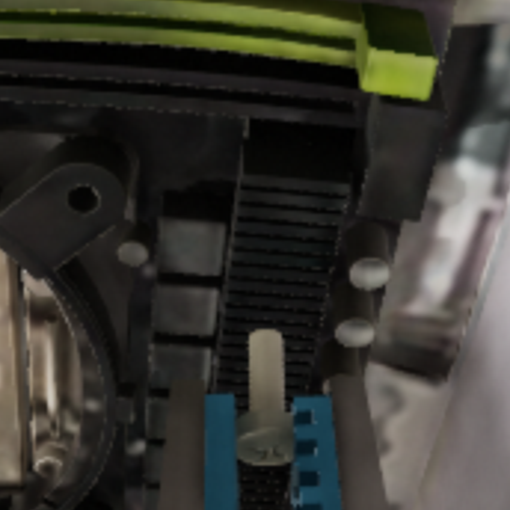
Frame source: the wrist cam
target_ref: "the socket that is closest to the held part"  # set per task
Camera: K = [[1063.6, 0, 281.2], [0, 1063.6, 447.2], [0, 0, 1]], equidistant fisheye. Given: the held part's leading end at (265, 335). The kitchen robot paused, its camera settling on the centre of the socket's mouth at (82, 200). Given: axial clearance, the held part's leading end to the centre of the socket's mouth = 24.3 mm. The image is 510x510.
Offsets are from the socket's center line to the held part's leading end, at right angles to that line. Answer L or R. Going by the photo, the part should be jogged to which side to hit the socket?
L
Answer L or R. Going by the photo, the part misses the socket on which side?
R
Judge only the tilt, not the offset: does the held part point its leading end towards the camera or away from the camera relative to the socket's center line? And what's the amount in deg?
14° towards
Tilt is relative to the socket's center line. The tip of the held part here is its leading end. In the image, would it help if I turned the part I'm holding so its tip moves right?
Yes
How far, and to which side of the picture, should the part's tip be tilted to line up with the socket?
2° to the right
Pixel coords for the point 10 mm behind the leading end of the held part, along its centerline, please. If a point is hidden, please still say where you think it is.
(267, 411)
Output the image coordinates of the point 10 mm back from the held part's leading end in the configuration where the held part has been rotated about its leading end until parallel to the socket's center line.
(266, 397)
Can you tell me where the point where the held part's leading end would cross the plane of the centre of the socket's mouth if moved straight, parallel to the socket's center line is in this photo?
(263, 213)
